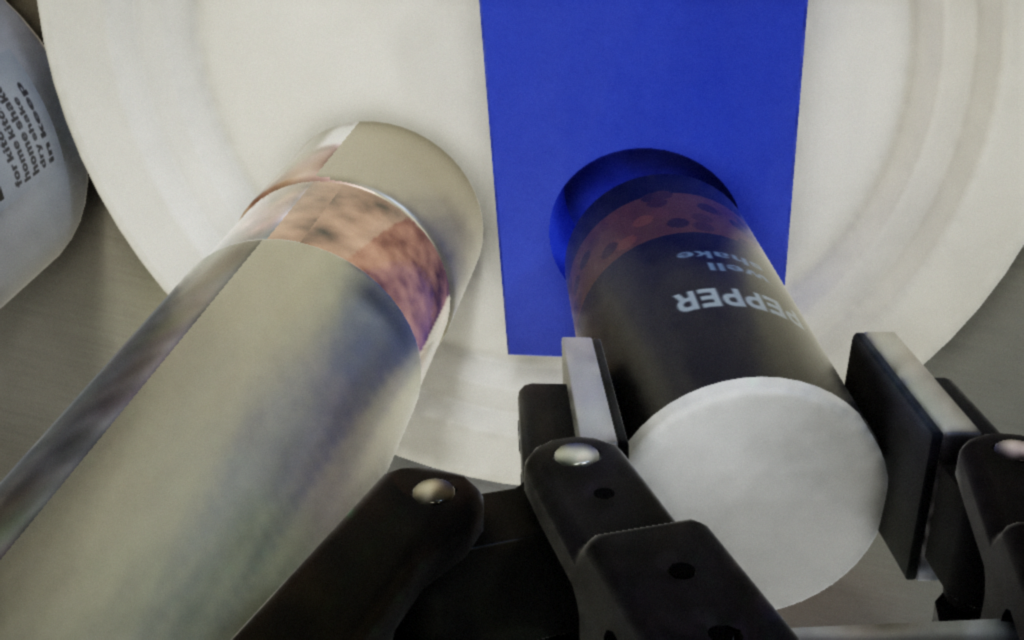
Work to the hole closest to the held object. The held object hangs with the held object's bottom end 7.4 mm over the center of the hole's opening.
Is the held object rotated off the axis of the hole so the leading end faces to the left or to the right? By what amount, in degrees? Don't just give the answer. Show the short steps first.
Leading end at (657, 261)
50 mm back along its center line: (701, 378)
If it were straight, that would be at (638, 401)
The difference has a component of 58.6 px to the right
At about 5.87 px/mm, that's 58.6 / 5.87 = 10.0 mm
Its tail end leans asin(10.0 / 50) = 12° that way, so its leading end points to the left
So: 12° left
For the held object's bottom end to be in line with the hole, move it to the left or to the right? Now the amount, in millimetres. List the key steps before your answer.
Leading end at (657, 261), hole at (644, 238)
Gap along the axis ≈ 7.4 mm
Pushed straight in, it lands at (660, 244)
Its miss has a component of 16.1 px to the right
Scale that way ≈ 4.61 px/mm
Offset = 16.1 / 4.61 = 3.5 mm
So: 3.5 mm left
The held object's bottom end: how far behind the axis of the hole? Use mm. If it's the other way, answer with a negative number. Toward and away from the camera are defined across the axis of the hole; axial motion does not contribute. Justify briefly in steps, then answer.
Leading end at (657, 261), hole at (644, 238)
Gap along the axis ≈ 7.4 mm
Pushed straight in, it lands at (660, 244)
Its miss has a component of 4.6 px away from the viewer
Scale that way ≈ 4.05 px/mm
Offset = 4.6 / 4.05 = 1.1 mm
So: 1.1
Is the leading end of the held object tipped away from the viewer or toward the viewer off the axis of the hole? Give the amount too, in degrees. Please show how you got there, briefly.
Leading end at (657, 261)
50 mm back along its center line: (701, 378)
If it were straight, that would be at (638, 401)
The difference has a component of 27.3 px toward the viewer
At about 4.7 px/mm, that's 27.3 / 4.7 = 5.8 mm
Its tail end leans asin(5.8 / 50) = 7° that way, so its leading end points away from the viewer
So: 7° away
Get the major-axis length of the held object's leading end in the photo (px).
189
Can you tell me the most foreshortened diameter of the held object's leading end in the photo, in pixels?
168
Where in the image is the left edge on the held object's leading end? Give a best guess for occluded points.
(564, 255)
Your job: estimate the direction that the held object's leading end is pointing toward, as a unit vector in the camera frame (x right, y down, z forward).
[-0.03, -0.45, 0.89]
